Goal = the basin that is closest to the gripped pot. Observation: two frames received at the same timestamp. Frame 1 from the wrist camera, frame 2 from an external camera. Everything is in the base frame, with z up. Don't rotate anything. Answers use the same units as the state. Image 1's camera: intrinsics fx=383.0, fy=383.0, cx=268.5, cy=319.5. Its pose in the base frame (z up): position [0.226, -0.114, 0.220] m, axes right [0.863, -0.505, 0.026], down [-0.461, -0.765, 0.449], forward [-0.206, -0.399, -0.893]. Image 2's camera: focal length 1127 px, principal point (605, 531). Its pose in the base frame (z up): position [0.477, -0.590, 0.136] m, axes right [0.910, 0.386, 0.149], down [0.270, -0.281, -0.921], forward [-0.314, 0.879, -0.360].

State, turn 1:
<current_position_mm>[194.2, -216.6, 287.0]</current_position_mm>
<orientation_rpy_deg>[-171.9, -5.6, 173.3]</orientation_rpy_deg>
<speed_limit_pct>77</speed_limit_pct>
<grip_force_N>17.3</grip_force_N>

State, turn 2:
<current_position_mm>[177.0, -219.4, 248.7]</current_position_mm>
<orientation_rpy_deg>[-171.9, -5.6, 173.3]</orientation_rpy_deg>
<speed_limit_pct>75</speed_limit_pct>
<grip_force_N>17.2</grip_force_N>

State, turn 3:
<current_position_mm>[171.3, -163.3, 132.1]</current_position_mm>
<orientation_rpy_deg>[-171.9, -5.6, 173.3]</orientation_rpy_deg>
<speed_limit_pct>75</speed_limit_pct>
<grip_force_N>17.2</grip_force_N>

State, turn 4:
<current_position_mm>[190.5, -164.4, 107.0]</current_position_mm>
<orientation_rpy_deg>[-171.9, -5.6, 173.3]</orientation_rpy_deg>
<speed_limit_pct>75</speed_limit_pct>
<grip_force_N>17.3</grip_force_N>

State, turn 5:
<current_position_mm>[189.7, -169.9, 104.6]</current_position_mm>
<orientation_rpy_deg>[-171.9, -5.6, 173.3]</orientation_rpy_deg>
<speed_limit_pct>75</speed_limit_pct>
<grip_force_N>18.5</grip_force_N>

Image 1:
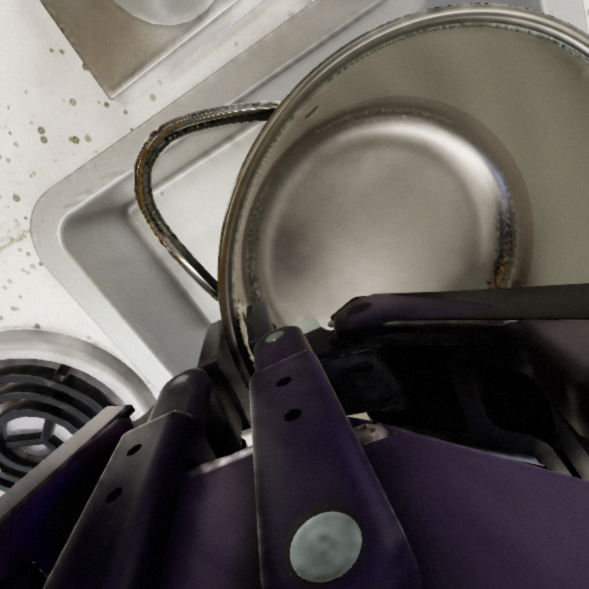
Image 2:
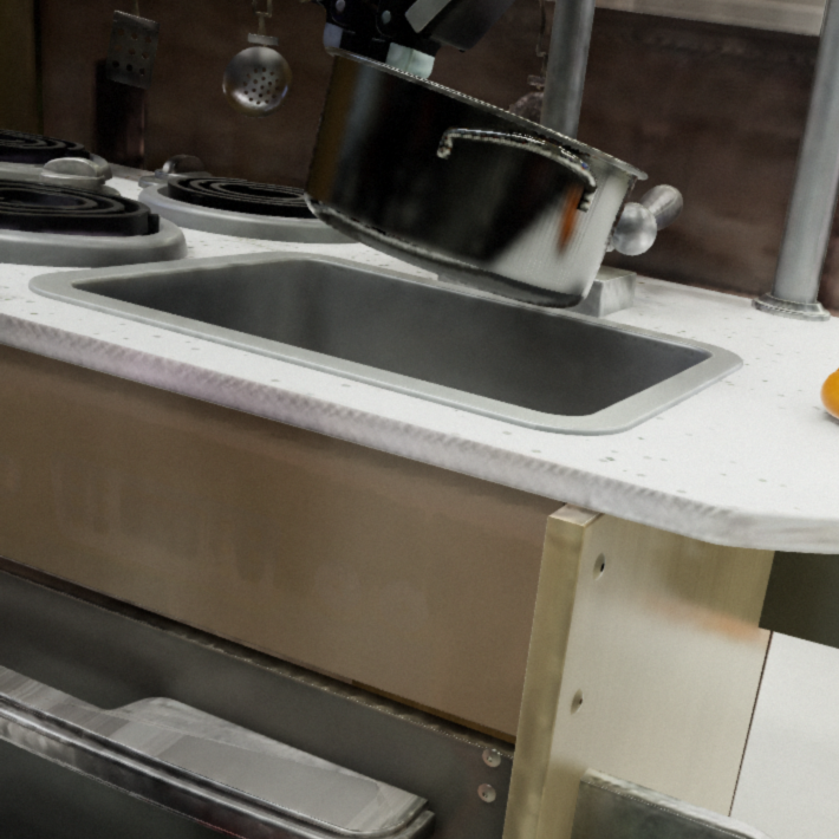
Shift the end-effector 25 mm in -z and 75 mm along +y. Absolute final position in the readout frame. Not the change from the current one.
[189.7, -94.9, 79.6]

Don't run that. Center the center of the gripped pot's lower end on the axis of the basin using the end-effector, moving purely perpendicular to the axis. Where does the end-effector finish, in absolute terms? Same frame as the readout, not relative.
[176.0, -167.3, 104.6]
